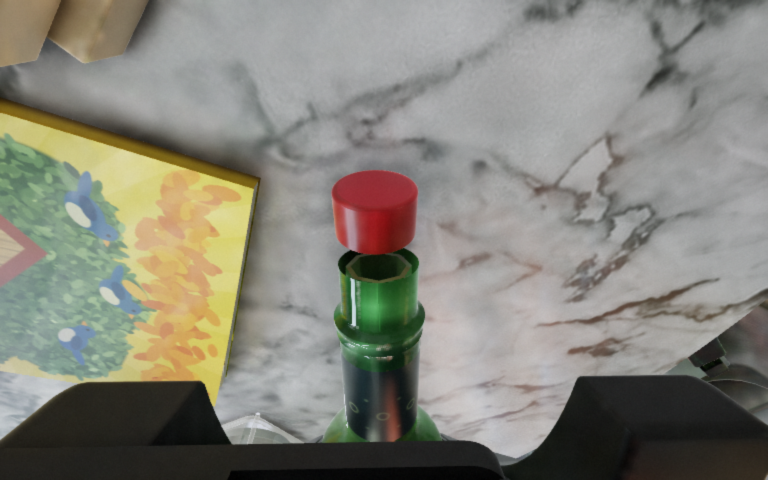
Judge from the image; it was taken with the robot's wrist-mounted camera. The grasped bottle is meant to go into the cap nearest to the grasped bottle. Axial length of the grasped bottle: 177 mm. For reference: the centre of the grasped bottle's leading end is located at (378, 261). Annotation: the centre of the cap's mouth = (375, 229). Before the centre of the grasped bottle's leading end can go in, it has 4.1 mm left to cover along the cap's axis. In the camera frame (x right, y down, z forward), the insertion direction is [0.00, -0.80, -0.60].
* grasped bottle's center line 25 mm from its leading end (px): (379, 332)
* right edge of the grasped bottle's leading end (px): (418, 260)
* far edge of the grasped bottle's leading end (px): (378, 244)
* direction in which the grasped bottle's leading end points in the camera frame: [-0.01, -0.91, -0.42]
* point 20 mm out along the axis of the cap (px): (376, 279)
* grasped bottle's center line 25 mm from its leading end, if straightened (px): (379, 320)
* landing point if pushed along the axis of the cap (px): (378, 249)
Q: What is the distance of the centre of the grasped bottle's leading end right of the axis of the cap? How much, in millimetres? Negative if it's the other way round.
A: 0.6
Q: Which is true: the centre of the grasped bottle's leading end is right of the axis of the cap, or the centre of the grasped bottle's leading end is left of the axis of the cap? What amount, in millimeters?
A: 0.6 mm right
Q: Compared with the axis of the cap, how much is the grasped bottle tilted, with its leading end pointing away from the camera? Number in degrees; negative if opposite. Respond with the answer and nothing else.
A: 12
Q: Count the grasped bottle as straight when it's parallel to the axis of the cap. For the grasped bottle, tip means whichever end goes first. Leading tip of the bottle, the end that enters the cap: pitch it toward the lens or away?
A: Toward the lens
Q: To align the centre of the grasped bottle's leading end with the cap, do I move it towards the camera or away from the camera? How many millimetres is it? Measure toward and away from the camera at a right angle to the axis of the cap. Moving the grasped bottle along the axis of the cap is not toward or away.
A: 9.6 mm away
